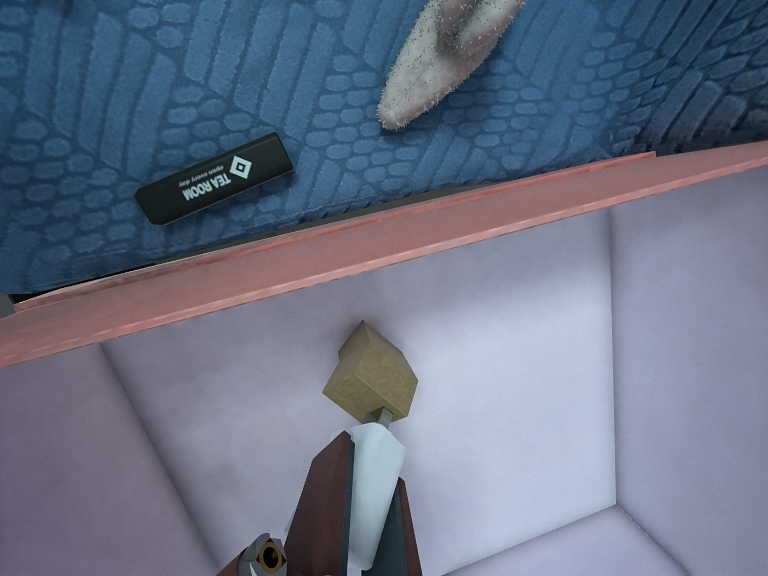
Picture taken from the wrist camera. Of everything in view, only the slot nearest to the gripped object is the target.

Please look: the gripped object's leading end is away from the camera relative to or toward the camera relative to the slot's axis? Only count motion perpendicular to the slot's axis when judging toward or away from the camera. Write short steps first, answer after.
Leading end at [379, 413], slot at [380, 413]
Gap along the axis ≈ 1.3 mm
Pushed straight in, it lands at [380, 411]
Its miss has a component of 1.9 px toward the camera
Scale that way ≈ 0.99 px/mm
Offset = 1.9 / 0.99 = 1.9 mm
=> toward

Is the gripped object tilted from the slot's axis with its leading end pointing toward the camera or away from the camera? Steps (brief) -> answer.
Leading end at [379, 413]
30 mm back along its center line: [357, 468]
If it were straight, that would be at [357, 470]
The difference has a component of 1.2 px toward the camera
At about 0.89 px/mm, that's 1.2 / 0.89 = 1.3 mm
Its tail end leans asin(1.3 / 30) = 2° that way, so its leading end points away from the camera
=> away

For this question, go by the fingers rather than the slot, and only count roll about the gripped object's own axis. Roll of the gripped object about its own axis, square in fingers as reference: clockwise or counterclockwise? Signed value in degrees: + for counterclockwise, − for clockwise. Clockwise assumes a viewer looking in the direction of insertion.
-7

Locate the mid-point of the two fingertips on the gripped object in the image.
[358, 475]

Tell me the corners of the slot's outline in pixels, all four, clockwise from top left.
[367, 413], [383, 405], [393, 413], [377, 420]
